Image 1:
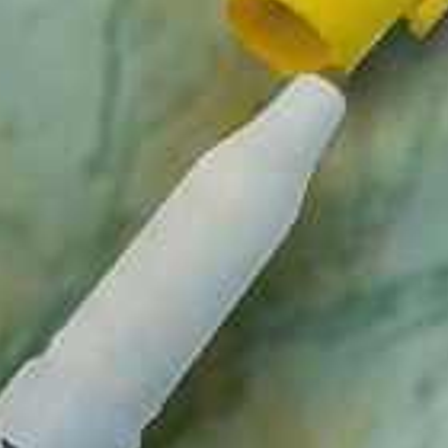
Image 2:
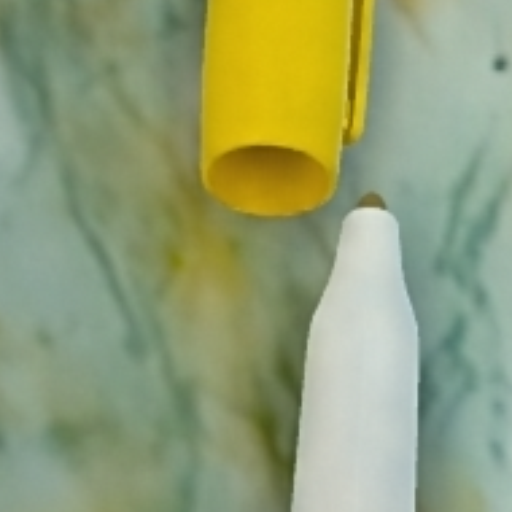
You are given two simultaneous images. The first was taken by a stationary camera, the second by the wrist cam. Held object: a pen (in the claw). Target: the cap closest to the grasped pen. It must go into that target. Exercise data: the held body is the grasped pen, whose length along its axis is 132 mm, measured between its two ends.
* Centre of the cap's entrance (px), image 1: [281, 37]
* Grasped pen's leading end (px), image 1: [342, 67]
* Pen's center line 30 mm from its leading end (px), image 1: [104, 376]
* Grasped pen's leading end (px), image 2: [372, 193]
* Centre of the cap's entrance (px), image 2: [268, 180]
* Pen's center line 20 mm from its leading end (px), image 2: [358, 431]
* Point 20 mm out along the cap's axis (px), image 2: [254, 407]
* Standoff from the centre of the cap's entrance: 0.0023 m
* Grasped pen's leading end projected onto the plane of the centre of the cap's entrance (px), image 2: [373, 168]
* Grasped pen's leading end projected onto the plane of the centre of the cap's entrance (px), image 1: [359, 44]

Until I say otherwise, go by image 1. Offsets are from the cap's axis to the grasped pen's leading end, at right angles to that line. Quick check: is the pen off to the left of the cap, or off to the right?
It's off to the right.

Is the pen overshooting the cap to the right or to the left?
right

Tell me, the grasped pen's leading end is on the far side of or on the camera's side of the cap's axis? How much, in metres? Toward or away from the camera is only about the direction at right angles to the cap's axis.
Camera's side, 0.0069 m

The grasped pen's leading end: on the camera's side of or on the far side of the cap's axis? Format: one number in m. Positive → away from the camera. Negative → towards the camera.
-0.0069

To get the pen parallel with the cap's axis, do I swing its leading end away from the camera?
Yes

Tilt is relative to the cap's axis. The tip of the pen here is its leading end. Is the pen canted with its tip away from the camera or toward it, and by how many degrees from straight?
Tip toward the camera, 2.8°

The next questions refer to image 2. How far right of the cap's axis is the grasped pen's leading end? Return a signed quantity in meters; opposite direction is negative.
0.0080
